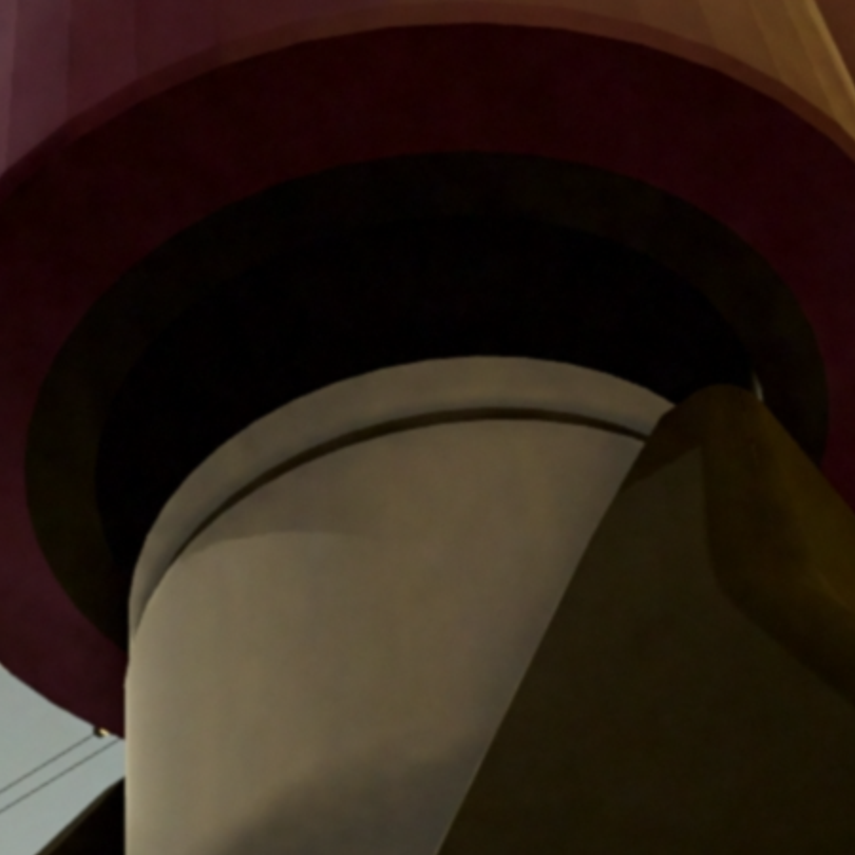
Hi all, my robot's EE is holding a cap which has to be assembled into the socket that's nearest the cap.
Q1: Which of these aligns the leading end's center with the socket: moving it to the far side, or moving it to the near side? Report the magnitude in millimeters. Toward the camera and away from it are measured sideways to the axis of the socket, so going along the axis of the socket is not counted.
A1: near side, 4.5 mm
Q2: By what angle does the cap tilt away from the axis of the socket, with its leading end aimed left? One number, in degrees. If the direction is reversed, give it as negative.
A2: 1.0
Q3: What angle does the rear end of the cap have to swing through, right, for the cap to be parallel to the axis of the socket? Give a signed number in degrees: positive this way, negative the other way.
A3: -1.0
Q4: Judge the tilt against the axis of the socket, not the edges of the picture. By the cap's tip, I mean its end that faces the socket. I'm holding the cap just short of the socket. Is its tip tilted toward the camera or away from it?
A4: Away from the camera.
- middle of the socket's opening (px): x=438, y=489
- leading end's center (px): x=454, y=606
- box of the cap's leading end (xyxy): [129, 353, 763, 803]
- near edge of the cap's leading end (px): x=414, y=357
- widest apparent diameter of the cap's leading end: 640 px
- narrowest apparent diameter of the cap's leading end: 441 px
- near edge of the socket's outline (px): x=395, y=220
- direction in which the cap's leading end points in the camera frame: [-0.16, -0.72, 0.67]
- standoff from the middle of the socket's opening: 3.5 mm
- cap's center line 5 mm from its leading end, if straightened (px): x=467, y=688
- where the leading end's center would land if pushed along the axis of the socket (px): x=445, y=552
